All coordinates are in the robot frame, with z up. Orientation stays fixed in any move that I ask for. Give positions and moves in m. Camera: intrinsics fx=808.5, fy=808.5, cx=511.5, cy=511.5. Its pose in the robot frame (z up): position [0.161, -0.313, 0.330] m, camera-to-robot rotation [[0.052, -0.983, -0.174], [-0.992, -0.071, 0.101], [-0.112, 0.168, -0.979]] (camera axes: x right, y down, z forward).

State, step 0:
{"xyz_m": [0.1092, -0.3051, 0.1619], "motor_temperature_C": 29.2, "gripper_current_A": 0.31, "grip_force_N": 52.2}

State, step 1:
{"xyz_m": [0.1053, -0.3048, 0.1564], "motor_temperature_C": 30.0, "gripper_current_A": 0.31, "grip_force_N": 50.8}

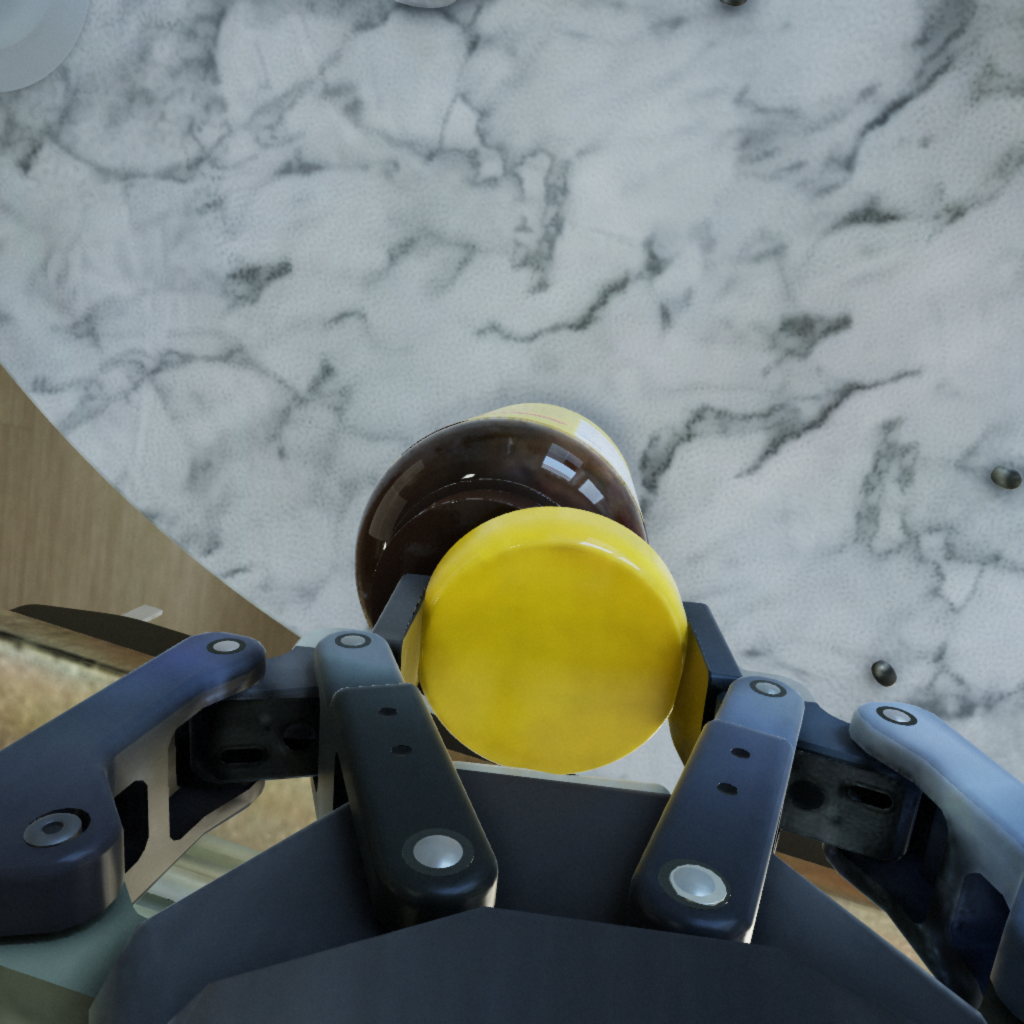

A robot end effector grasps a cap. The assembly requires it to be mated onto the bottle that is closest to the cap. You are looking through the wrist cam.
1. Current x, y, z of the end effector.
[0.1053, -0.3048, 0.1564]
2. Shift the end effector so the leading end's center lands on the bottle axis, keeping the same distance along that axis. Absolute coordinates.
[0.1072, -0.2878, 0.1564]
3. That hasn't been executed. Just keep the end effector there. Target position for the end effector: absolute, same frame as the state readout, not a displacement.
[0.1053, -0.3048, 0.1564]
